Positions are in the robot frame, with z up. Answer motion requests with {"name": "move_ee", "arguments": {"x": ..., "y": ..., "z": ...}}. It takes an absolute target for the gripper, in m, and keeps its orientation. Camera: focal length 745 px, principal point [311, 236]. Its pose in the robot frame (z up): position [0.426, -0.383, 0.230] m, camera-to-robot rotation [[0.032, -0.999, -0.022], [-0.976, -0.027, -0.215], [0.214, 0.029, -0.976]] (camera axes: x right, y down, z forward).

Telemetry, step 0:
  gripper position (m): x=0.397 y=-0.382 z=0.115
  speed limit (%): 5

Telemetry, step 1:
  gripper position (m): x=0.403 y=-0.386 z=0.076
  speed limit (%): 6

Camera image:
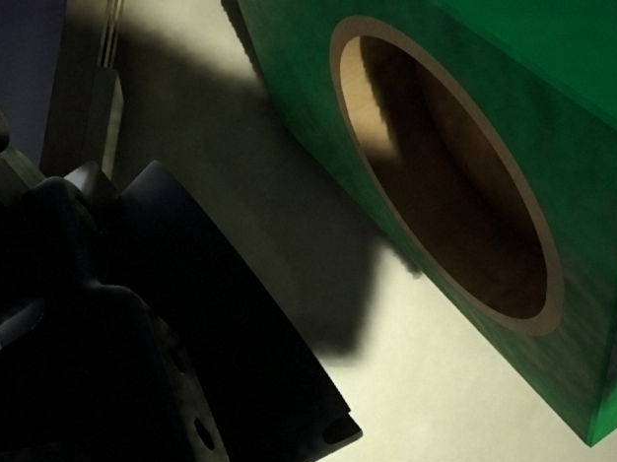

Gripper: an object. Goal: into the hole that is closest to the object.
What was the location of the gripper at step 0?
x=0.397 y=-0.382 z=0.115
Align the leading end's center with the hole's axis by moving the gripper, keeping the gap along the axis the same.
{"name": "move_ee", "arguments": {"x": 0.403, "y": -0.386, "z": 0.075}}
